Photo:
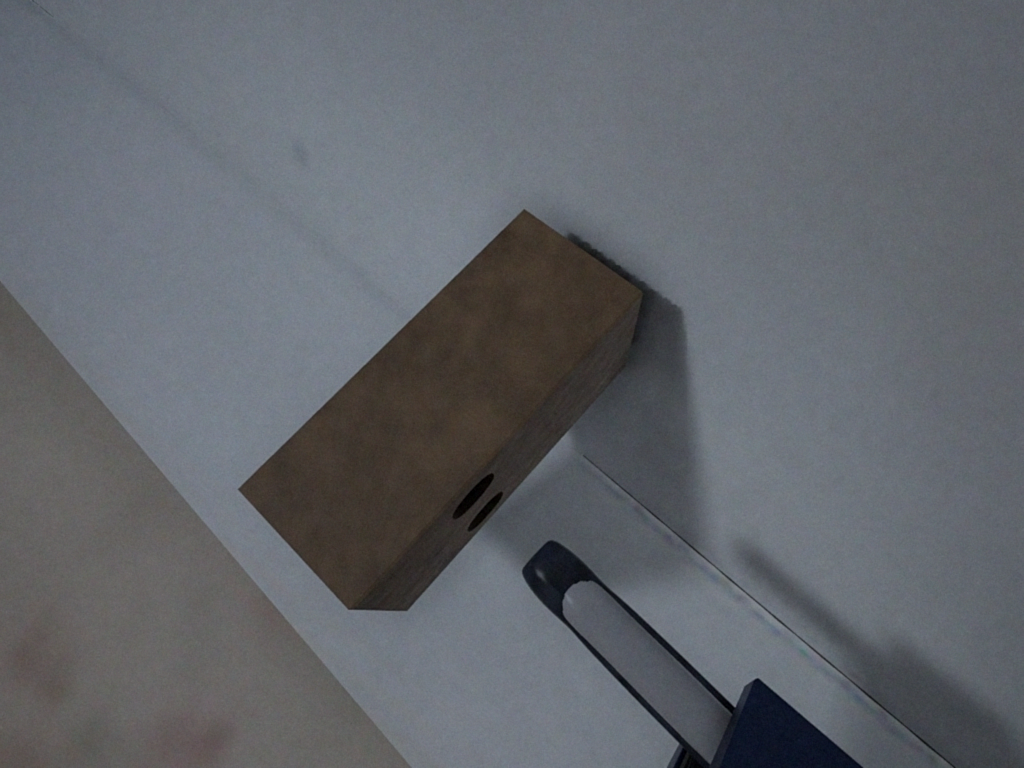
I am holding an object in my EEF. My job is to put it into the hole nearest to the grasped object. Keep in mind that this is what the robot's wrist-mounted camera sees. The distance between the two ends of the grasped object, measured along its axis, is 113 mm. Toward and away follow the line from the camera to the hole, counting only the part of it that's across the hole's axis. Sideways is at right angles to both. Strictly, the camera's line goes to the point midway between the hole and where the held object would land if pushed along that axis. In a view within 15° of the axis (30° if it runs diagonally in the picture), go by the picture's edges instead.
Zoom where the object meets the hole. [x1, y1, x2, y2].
[430, 440, 720, 730]
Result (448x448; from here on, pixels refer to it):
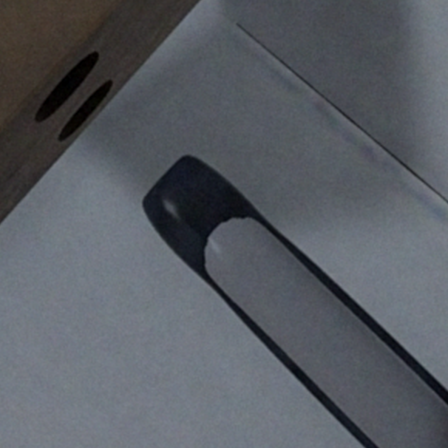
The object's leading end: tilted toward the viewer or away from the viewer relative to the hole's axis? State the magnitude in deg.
1.7° away
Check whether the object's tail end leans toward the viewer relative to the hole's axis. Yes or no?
Yes
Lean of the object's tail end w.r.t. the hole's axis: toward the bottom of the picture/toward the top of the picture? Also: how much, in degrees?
2.2° down
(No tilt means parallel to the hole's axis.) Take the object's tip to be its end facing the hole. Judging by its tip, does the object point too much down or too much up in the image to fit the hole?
up
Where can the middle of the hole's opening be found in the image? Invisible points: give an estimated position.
(67, 87)
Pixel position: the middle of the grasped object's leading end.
(163, 178)
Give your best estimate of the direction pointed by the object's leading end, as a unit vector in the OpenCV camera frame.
[-0.71, -0.62, 0.33]
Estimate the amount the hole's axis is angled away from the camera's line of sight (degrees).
77.0
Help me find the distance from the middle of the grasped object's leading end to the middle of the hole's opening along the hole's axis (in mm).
16.4
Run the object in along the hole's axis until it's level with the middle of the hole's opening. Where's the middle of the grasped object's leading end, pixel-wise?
(66, 88)
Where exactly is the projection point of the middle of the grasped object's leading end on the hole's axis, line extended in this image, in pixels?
(164, 176)
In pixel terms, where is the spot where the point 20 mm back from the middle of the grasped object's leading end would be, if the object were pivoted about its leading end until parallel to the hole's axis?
(293, 297)
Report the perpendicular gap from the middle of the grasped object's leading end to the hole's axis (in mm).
0.4
